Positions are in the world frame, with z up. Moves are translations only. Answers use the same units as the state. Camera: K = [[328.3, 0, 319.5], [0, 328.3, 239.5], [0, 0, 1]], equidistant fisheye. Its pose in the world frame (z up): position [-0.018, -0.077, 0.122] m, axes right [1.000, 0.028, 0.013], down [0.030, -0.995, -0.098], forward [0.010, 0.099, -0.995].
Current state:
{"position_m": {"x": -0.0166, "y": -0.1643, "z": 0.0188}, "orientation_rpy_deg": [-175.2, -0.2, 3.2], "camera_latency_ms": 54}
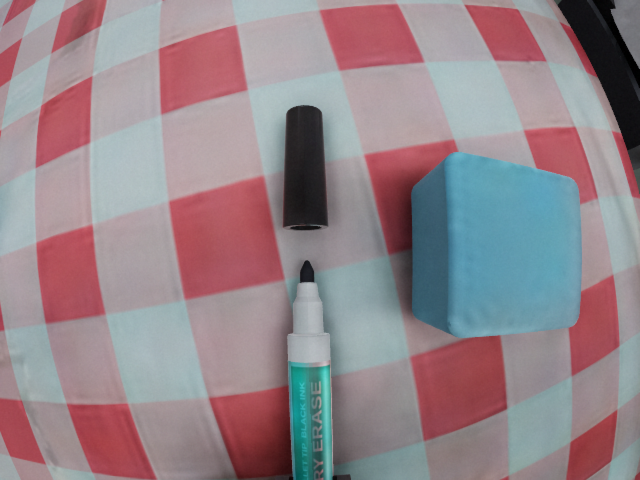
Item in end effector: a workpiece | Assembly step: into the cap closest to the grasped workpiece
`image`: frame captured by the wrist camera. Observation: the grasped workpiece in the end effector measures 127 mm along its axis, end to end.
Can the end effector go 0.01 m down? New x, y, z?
{"x": -0.0166, "y": -0.1643, "z": 0.0088}
